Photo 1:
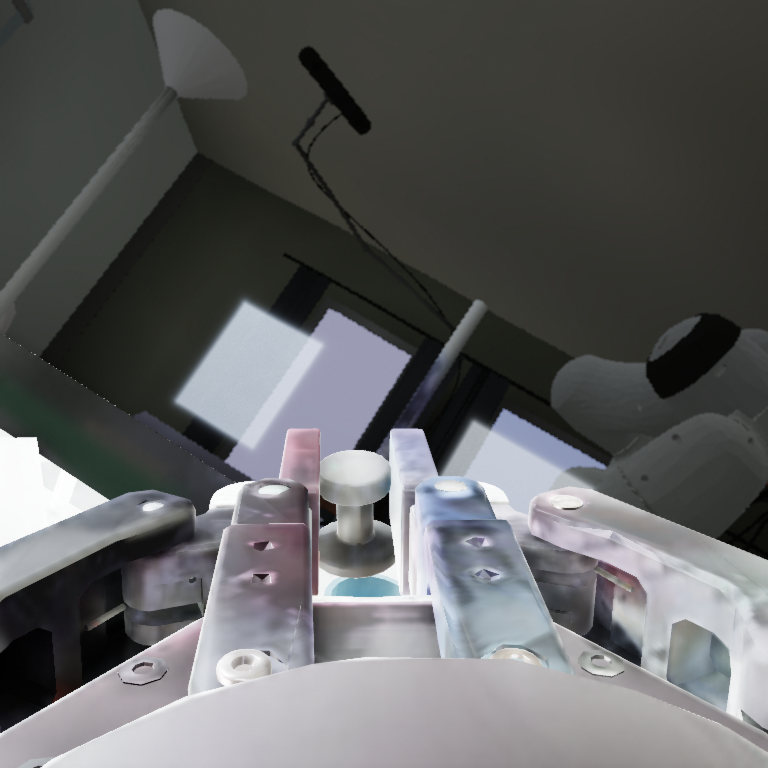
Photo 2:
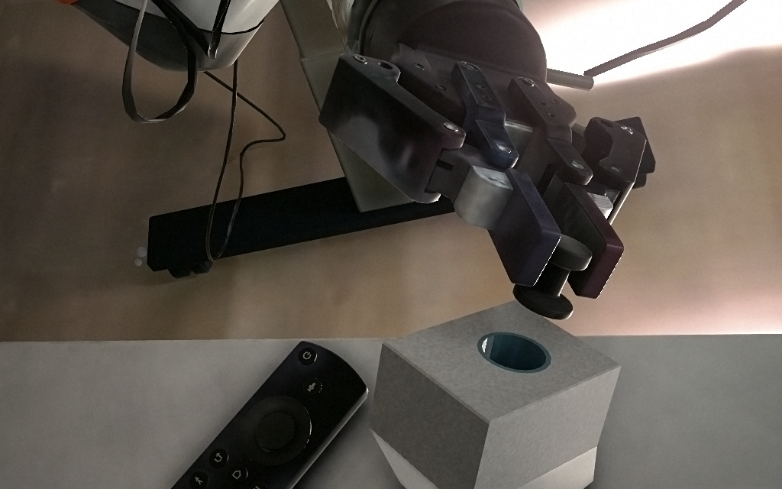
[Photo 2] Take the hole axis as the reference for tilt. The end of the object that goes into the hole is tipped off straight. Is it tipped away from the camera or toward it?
toward
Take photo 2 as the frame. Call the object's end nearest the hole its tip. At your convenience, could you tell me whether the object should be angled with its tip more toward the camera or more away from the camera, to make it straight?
Away
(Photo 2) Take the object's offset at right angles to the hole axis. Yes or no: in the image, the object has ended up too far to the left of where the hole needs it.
No
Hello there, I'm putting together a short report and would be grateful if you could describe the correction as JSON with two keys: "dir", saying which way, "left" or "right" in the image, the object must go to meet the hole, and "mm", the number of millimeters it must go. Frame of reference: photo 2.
{"dir": "left", "mm": 4.6}
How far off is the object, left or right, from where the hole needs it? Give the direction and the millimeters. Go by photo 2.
4.6 mm right
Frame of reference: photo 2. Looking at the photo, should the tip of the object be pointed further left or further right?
It should be pointed further right.
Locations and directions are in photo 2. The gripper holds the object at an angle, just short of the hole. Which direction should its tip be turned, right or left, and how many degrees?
Right, 10.2 degrees
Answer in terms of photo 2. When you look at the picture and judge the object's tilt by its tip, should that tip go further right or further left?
The tip should go further right.
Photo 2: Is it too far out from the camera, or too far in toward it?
Too far out from the camera, 6.4 mm.
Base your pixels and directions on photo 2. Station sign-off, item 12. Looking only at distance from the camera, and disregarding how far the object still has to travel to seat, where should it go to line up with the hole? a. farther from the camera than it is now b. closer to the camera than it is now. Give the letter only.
b
